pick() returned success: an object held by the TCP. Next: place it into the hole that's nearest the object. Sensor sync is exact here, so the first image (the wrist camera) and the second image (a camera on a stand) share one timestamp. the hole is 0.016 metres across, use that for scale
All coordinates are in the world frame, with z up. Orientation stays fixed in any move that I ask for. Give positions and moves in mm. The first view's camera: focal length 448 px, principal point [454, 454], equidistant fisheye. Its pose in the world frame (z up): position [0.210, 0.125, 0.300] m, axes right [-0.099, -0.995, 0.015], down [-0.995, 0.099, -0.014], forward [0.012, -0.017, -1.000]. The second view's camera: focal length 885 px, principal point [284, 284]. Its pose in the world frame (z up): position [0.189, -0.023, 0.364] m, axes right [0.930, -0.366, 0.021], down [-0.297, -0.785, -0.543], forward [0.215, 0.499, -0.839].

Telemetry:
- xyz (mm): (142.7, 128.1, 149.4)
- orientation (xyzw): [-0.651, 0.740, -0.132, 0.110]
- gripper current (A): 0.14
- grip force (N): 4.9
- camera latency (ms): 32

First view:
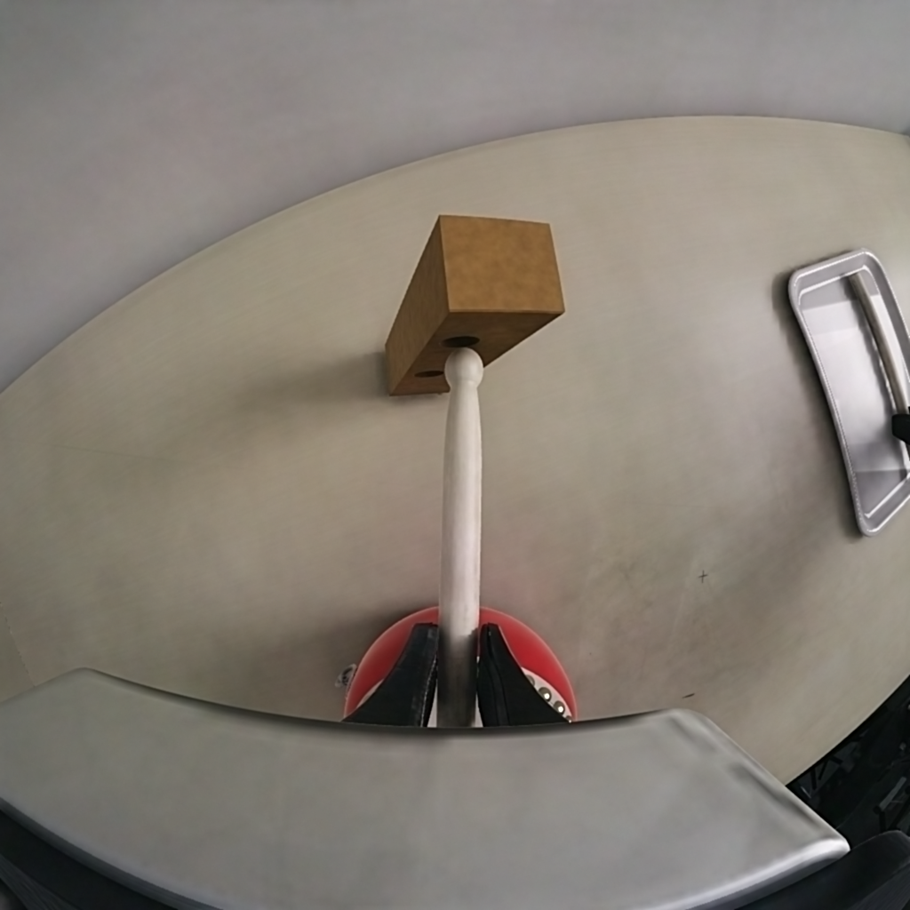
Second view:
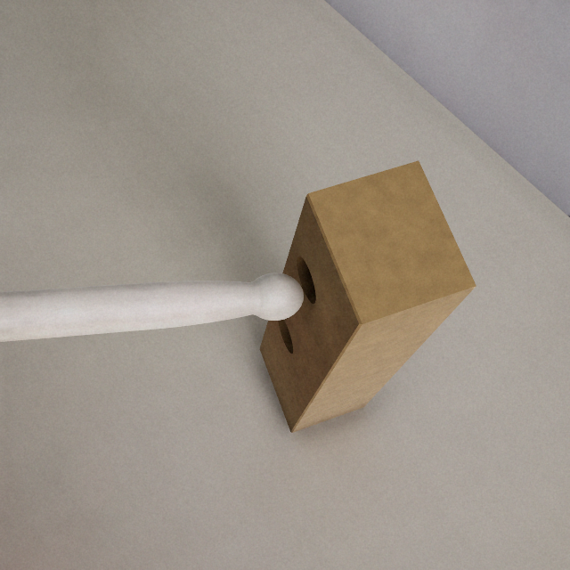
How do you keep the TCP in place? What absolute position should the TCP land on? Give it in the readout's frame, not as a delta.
(142.7, 128.1, 149.4)
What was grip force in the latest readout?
4.9 N
